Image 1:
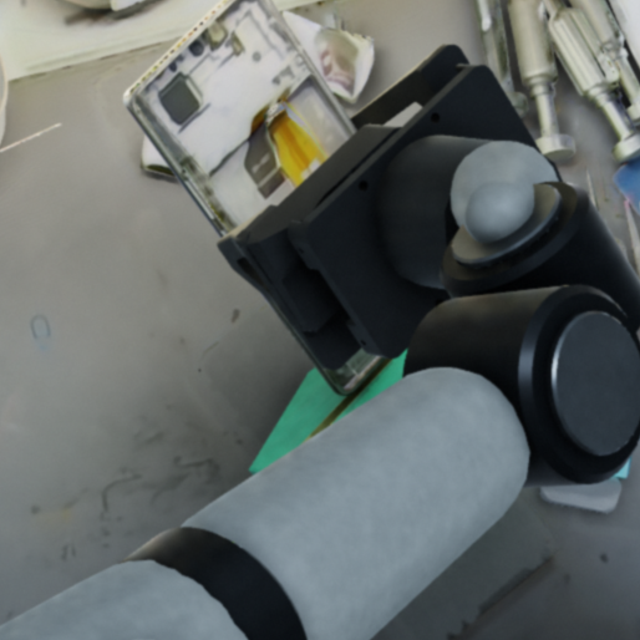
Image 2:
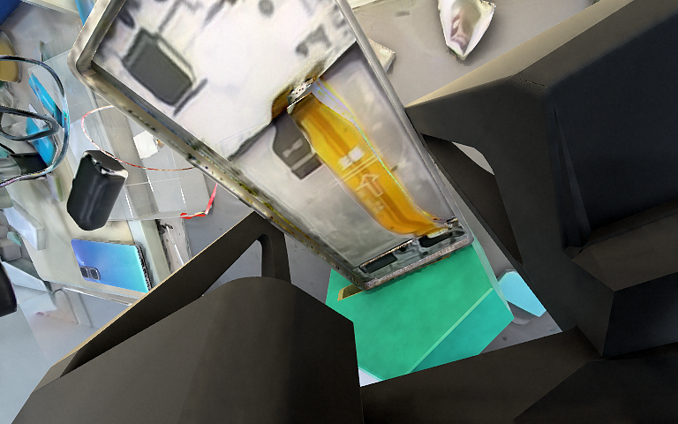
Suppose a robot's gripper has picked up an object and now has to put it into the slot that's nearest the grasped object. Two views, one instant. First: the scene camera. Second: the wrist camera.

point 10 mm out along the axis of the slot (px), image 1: (351, 364)
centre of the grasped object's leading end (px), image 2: (414, 265)
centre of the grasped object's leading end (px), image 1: (400, 341)
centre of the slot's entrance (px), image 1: (366, 381)
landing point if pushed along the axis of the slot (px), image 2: (416, 268)
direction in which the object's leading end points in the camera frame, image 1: [0.49, 0.73, 0.47]
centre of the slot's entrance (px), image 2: (386, 275)
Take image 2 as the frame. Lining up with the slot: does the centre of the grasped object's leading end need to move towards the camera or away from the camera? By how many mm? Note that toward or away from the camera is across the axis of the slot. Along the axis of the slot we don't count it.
away, 13 mm
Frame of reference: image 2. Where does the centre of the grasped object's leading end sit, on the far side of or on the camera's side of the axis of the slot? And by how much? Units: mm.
camera's side, 13 mm
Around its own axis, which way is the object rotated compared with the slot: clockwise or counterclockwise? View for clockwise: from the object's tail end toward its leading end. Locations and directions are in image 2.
counterclockwise
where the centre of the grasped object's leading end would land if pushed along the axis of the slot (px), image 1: (404, 345)
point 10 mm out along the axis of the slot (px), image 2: (378, 266)
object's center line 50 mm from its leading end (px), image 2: (371, 218)
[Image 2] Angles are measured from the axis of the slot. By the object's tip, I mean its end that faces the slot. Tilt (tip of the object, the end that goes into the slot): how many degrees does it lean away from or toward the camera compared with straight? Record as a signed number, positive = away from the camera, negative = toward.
9°
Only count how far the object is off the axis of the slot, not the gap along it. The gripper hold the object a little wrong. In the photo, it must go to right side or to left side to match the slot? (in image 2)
Left side
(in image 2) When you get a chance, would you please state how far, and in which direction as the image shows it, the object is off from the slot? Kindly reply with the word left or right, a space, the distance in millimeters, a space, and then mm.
right 17 mm
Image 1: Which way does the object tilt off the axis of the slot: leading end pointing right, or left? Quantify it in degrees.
left, 5 degrees
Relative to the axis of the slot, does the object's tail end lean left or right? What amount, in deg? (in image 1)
right, 5 degrees
